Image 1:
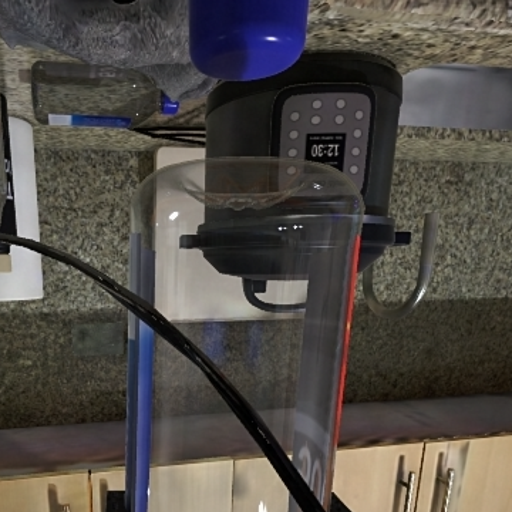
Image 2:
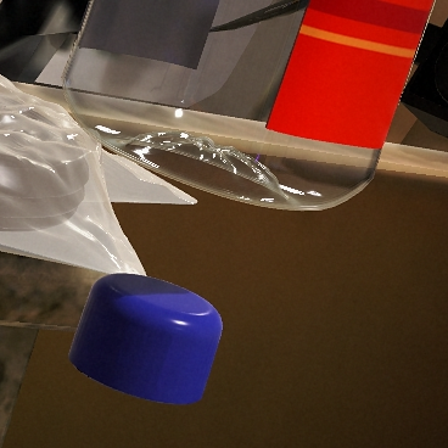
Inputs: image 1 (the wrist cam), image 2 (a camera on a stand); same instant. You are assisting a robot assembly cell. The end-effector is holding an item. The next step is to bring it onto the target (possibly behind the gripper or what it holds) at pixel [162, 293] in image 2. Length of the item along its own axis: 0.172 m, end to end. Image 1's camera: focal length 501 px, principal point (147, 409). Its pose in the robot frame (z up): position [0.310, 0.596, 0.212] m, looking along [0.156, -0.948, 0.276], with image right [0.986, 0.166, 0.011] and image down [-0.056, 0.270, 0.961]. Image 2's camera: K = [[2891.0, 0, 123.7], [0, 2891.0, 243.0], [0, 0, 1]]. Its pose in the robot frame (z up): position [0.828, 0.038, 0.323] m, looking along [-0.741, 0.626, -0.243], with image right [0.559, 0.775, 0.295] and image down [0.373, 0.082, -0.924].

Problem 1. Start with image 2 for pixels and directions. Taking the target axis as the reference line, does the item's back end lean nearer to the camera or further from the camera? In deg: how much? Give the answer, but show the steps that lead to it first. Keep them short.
Leading end at (202, 174)
30 mm back along its center line: (246, 45)
If it were straight, that would be at (244, 46)
The difference has a component of 1.8 px further from the camera
At about 0.77 px/mm, that's 1.8 / 0.77 = 2.3 mm
Its back end leans asin(2.3 / 30) = 4° that way, so its leading end points nearer to the camera
So: 4 degrees further

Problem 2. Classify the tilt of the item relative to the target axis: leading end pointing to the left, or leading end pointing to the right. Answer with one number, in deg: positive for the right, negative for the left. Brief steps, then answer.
Leading end at (202, 174)
30 mm back along its center line: (246, 45)
If it were straight, that would be at (244, 46)
The difference has a component of 2.1 px to the right
At about 4.61 px/mm, that's 2.1 / 4.61 = 0.5 mm
Its back end leans asin(0.5 / 30) = 1° that way, so its leading end points to the left
So: -1

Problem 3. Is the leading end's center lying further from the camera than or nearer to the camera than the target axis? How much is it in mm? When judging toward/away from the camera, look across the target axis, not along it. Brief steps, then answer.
Image 2: leading end at (202, 174), target at (162, 293)
Image 1: leading end at (241, 178), target at (245, 66)
Let g be the gap along the axis, d the offset away from image 2's camera, and s the offset to the right in image 2
s ≈ 0.4 mm
In image 2 it looks 27.3 mm out along the axis: 0.97 g + 0.26 d = 27.3
In image 1 it looks 26.5 mm out along the axis: 0.95 g - 0.27 d - 0.15 s = 26.5
Solving: g = 28.1 mm, d = 0.3 mm
So: 0.3 mm further

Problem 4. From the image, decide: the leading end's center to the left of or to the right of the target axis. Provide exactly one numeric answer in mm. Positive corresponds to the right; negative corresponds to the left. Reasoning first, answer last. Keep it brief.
Leading end at (202, 174), target at (162, 293)
Gap along the axis ≈ 28.1 mm
Pushed straight on, it lands at (164, 292)
Its miss has a component of 1.8 px to the right
Scale that way ≈ 4.52 px/mm
Offset = 1.8 / 4.52 = 0.4 mm
So: +0.4
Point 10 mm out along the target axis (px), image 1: (243, 107)
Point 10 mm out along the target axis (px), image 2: (175, 251)
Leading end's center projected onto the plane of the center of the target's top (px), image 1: (245, 65)

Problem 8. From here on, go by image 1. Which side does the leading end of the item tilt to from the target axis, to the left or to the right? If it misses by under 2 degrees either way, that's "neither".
neither
